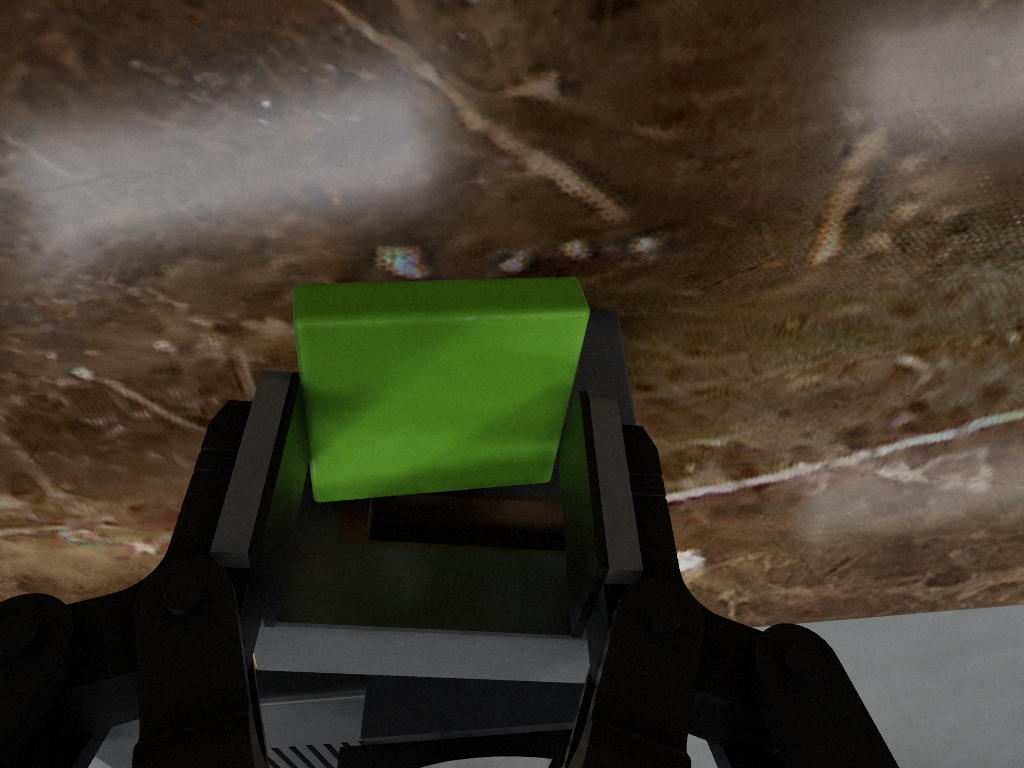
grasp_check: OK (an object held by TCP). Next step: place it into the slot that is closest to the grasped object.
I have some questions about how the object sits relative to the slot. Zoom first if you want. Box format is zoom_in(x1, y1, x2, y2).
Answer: zoom_in(160, 90, 730, 660)
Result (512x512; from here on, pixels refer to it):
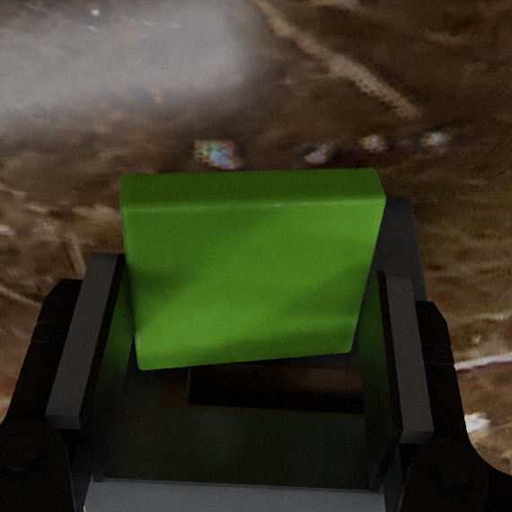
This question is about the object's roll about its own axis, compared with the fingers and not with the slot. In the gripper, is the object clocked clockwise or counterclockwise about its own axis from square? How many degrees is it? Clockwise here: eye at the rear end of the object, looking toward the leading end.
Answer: 10° counterclockwise
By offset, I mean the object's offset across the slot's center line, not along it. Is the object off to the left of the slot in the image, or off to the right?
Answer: It's off to the left.
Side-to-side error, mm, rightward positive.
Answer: -13.1 mm
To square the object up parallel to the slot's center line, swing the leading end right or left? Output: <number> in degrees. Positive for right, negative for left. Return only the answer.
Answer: 0
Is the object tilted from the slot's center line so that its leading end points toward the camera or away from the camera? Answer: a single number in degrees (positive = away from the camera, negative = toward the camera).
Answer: 1
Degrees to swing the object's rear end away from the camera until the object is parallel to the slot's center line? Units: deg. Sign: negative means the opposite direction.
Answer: 1
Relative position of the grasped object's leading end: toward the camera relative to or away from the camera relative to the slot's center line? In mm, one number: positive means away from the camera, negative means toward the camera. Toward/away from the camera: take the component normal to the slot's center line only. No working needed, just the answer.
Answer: 4.6
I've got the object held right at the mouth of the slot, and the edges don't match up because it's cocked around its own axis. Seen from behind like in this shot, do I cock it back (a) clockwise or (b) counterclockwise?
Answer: a
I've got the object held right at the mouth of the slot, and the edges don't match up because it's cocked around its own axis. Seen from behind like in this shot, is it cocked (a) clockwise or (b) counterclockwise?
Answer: b
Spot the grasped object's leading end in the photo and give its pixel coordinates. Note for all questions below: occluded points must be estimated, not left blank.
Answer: [245, 346]
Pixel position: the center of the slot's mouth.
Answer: [296, 388]
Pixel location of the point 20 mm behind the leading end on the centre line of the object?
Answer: [250, 288]
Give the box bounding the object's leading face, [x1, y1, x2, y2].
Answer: [137, 321, 351, 373]
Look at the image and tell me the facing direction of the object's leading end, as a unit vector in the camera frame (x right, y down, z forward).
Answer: [-0.12, 0.69, 0.72]
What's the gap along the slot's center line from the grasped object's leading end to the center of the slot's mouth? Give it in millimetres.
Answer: 7.4 mm
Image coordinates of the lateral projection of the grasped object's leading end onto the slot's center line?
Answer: [300, 369]
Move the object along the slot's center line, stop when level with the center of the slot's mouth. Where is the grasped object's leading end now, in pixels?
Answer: [243, 365]
